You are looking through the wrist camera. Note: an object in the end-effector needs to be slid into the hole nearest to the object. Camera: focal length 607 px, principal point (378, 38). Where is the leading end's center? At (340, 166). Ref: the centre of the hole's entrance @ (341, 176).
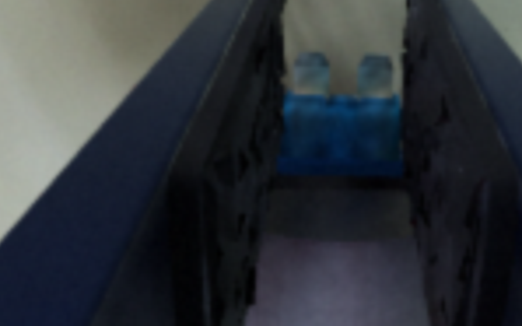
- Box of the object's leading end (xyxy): [276, 154, 403, 178]
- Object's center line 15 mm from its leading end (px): (343, 78)
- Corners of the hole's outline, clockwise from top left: (265, 163), (416, 166), (426, 191), (256, 189)
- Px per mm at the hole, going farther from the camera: 2.3
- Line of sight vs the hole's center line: 70°
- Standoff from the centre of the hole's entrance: 2 mm
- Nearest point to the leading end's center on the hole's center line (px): (342, 166)
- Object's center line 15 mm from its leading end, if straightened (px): (344, 70)
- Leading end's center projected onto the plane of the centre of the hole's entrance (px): (340, 176)
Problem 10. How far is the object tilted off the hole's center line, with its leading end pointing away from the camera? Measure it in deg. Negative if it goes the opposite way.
14
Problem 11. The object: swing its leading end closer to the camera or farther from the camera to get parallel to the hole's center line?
Closer
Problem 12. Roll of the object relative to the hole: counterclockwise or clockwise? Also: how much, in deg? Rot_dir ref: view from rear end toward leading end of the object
Clockwise, 2°
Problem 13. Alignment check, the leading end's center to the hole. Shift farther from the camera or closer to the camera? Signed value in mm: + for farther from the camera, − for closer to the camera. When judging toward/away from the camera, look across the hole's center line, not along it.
0
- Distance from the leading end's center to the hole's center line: 0 mm
